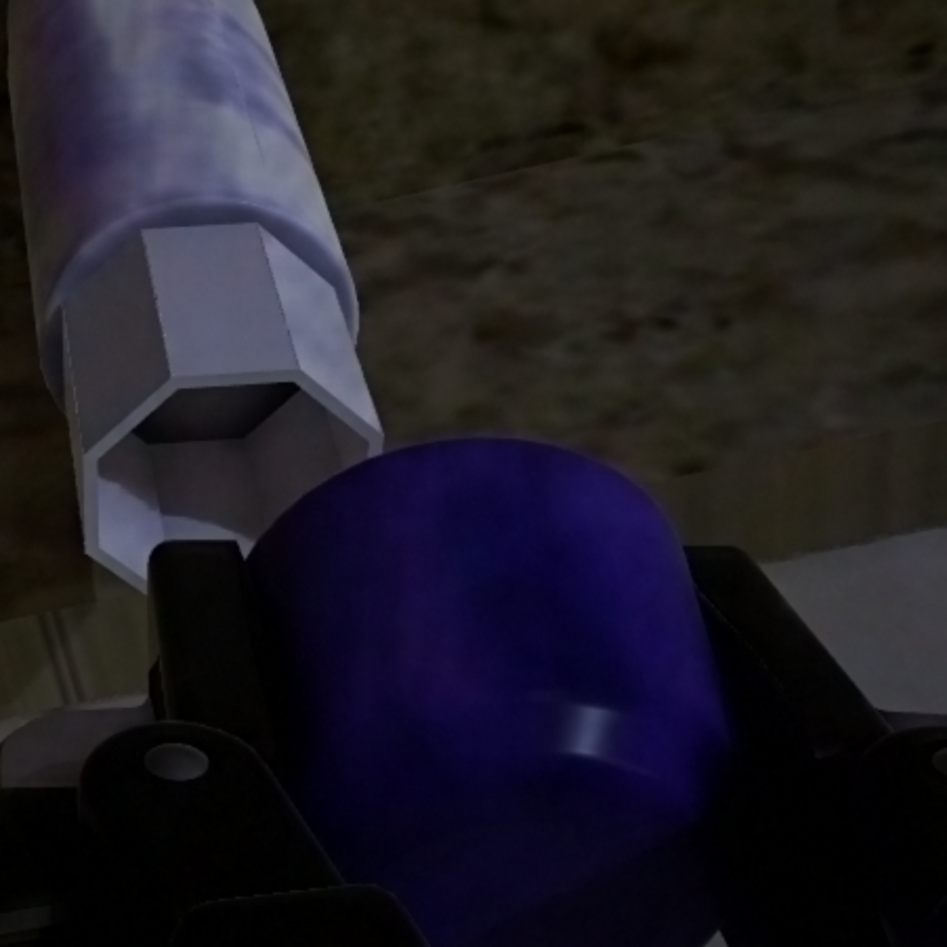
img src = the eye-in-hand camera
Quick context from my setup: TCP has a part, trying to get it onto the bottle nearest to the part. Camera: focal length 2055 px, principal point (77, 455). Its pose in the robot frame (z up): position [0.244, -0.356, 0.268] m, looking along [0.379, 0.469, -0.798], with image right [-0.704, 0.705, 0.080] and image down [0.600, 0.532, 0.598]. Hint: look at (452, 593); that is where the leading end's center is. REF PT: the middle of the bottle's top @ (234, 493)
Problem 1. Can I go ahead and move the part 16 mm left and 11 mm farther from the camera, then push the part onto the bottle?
No. Tilt the part's rear end 5° right and 4° closer to the camera, pivoting on its leading end. Then make that move, and push it straight on.
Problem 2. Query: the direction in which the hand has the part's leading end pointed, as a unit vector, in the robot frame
[-0.12, -0.02, -0.99]
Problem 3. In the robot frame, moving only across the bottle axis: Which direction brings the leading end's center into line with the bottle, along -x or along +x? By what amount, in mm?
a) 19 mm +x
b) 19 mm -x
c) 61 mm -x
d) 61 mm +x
a
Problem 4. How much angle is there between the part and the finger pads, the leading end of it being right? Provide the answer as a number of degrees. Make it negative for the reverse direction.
0
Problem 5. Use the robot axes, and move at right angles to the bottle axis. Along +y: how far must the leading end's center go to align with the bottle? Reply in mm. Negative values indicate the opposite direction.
2
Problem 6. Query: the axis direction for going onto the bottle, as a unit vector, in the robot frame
[0.00, 0.00, -1.00]
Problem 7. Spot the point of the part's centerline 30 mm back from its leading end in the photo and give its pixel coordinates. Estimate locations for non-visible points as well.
(515, 903)
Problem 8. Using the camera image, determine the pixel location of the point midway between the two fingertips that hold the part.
(437, 637)
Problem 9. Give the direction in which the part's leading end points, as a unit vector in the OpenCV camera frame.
[-0.01, -0.67, 0.74]
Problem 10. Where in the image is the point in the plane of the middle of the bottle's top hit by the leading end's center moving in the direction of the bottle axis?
(371, 358)
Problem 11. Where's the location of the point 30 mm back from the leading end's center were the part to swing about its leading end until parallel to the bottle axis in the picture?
(550, 876)
